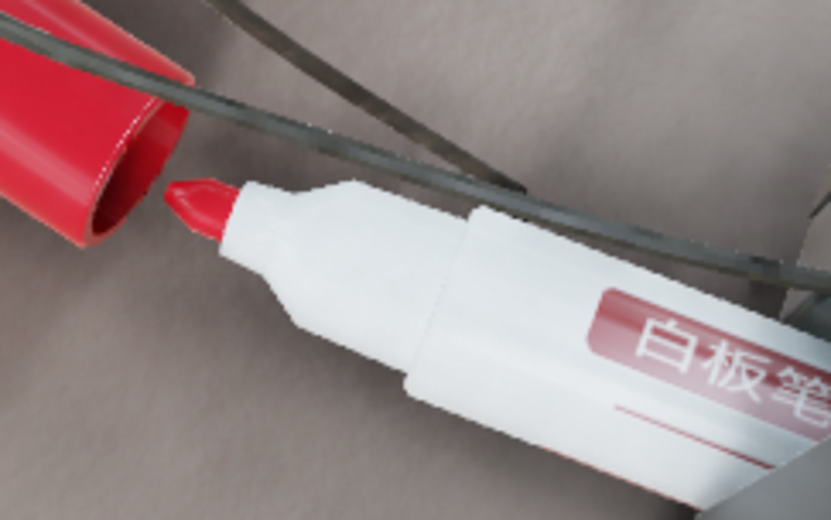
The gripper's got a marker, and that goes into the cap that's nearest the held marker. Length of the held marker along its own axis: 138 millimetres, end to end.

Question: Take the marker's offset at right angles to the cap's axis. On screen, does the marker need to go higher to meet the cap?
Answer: Yes

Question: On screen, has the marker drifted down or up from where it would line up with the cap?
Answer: Down

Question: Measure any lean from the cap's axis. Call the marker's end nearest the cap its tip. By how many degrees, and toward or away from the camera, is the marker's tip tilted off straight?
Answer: 2 degrees, toward the camera.

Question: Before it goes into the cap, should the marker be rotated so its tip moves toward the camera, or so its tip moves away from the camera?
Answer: It should be rotated so its tip moves away from the camera.

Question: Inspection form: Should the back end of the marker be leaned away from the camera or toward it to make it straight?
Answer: The back end should be leaned 2° toward the camera.

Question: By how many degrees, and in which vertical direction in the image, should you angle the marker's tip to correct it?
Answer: 12° up
